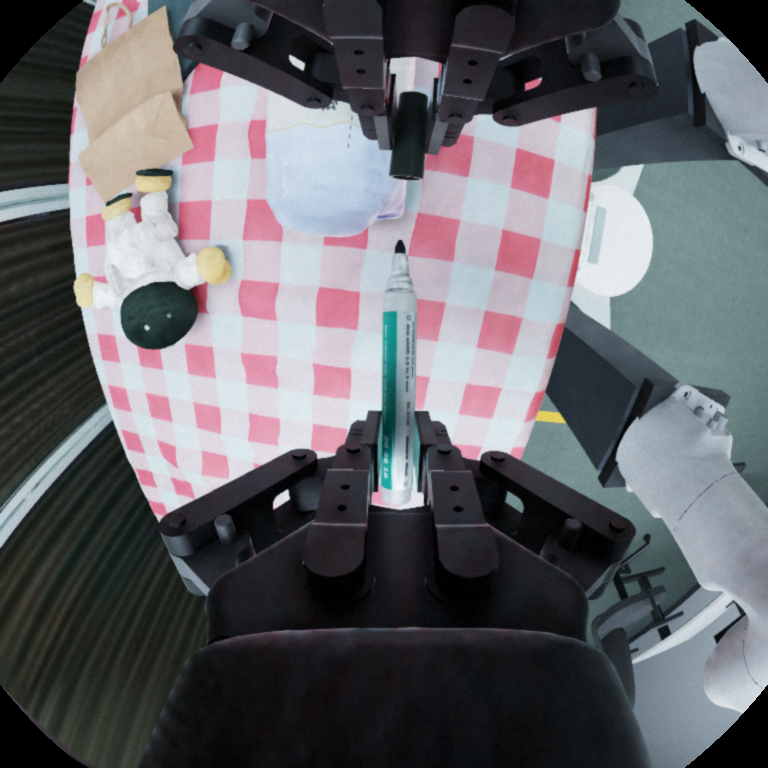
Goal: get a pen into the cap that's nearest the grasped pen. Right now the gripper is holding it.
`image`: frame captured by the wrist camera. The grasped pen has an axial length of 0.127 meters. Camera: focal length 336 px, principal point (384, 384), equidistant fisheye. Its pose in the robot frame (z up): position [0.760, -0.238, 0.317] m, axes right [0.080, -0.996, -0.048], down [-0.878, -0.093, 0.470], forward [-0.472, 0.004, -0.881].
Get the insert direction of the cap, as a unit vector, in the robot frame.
[1.00, 0.00, 0.00]
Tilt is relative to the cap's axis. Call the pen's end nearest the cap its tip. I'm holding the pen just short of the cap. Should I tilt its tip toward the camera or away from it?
Toward the camera.
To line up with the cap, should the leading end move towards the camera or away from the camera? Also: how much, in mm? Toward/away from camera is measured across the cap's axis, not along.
Hard to tell from this view: probably between 11.0 mm towards and 7.0 mm away. I'd look again from closer, or from another side.
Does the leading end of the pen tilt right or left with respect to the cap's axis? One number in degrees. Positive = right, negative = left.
-5
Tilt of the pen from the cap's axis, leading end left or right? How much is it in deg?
left, 5°
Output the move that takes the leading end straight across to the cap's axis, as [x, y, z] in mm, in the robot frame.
[0.0, -0.1, -1.8]
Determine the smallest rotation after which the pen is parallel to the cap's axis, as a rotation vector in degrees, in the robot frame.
[0, -22, -5]
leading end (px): (400, 240)
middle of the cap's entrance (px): (406, 178)
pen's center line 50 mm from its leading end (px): (399, 344)
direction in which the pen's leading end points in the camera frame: [0.01, -0.99, -0.10]
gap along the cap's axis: 30.7 mm
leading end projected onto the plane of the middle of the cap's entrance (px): (406, 177)
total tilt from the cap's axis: 23°
